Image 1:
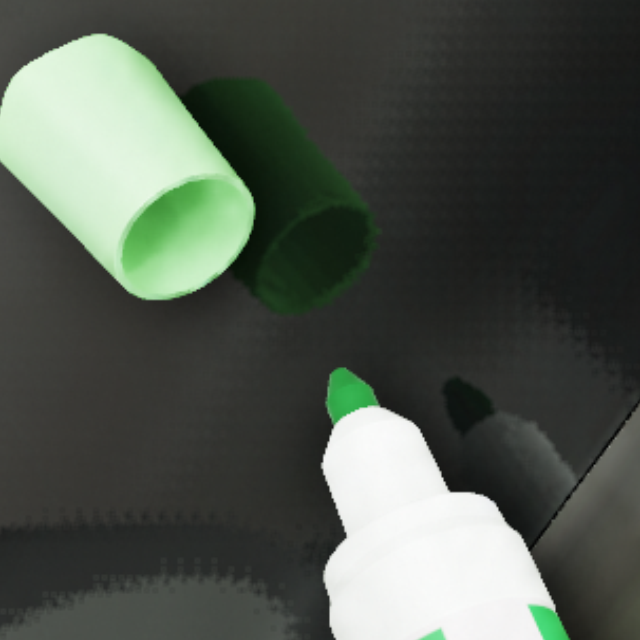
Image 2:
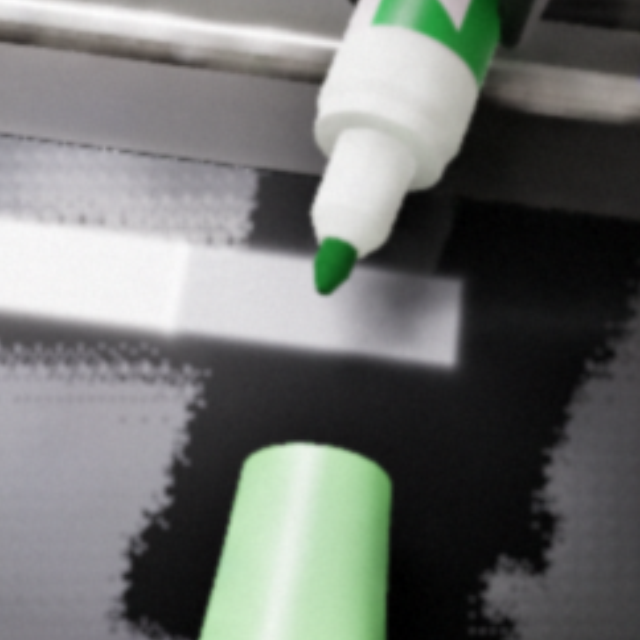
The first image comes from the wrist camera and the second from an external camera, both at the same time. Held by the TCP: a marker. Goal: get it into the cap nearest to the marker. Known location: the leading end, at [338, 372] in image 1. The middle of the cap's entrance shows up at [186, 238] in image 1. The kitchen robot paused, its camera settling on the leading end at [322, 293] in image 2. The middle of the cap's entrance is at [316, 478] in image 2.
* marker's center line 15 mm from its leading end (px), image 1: [395, 506]
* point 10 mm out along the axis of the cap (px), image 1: [239, 299]
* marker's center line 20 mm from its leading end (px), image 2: [380, 146]
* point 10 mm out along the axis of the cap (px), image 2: [327, 396]
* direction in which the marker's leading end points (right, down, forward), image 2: [-0.33, 0.90, -0.30]
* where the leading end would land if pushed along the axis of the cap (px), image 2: [295, 481]
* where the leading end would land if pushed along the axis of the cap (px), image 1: [205, 221]

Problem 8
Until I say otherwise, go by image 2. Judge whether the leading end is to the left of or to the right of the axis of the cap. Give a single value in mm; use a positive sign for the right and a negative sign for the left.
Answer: -2.2

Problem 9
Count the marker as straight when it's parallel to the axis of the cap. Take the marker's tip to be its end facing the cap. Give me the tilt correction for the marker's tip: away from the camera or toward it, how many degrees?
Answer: Toward the camera, 9°

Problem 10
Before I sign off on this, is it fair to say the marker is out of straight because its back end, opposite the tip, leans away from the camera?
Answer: No

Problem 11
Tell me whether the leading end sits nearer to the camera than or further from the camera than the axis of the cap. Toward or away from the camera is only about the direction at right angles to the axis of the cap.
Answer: further

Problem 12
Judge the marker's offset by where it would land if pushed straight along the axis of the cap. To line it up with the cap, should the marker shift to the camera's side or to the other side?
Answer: the camera's side

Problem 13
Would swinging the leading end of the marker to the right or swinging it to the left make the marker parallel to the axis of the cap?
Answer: right

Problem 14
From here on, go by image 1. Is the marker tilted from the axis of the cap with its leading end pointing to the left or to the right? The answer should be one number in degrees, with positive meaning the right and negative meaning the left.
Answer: 15

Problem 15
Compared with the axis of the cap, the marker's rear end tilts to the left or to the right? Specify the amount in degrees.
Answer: left, 15°
